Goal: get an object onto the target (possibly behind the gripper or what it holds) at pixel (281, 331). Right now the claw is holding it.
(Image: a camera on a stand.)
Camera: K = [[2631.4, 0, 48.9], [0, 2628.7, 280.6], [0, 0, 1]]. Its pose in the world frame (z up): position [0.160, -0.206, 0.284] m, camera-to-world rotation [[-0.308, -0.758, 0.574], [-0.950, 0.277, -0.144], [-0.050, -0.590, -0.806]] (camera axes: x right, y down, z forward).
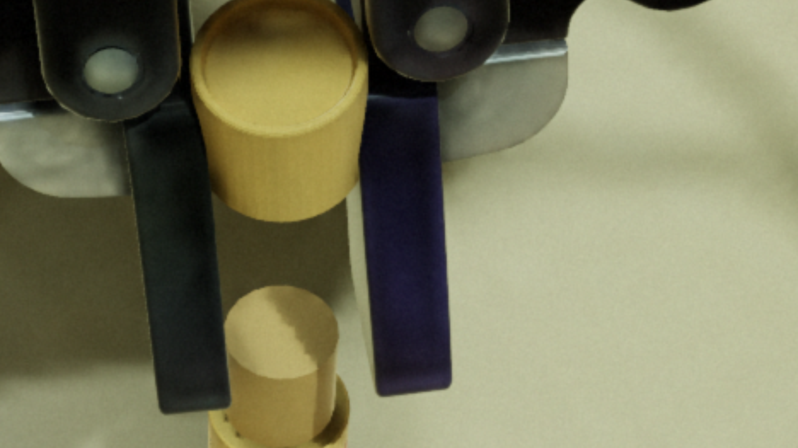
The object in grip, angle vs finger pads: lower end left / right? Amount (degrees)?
0 degrees

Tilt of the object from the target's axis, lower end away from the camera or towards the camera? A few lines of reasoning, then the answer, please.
Lower end at (282,150)
10 mm back along its center line: (279,91)
If it were straight, that would be at (284,79)
The difference has a component of 11.9 px towards the camera
At about 8.7 px/mm, that's 11.9 / 8.7 = 1.4 mm
Its upper end leans asin(1.4 / 10) = 8° that way, so its lower end points away from the camera
Answer: away

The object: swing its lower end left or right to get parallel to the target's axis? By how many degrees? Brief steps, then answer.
Lower end at (282,150)
10 mm back along its center line: (279,91)
If it were straight, that would be at (284,79)
The difference has a component of 4.7 px left
At about 11.45 px/mm, that's 4.7 / 11.45 = 0.4 mm
Its upper end leans asin(0.4 / 10) = 2° that way, so its lower end points right
Answer: left, 2 degrees

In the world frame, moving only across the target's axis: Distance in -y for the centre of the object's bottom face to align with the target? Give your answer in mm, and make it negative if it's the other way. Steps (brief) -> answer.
Move right ≈ 0.5 mm, along [-0.38, -0.92, 0.00]
Move away from the camera ≈ 2.4 mm, along [0.92, -0.38, 0.00]
y: 0.5 × -0.92 + 2.4 × -0.38 = -1.4 mm
Answer: 1.4

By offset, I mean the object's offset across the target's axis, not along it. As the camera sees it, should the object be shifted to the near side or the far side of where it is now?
the far side

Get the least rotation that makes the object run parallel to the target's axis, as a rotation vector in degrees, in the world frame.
[5, 6, 0]

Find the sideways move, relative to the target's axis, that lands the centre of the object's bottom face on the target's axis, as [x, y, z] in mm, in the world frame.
[2.0, -1.4, 0.0]

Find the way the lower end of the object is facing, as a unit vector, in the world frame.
[0.11, -0.09, -0.99]

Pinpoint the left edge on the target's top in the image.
(223,329)

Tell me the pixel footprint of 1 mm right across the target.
9.9

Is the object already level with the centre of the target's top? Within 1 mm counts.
no

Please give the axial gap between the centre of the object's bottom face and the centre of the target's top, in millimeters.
32.0 mm

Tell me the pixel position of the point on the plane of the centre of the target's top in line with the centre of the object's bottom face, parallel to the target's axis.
(275,350)

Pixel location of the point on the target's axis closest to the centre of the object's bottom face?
(288,130)
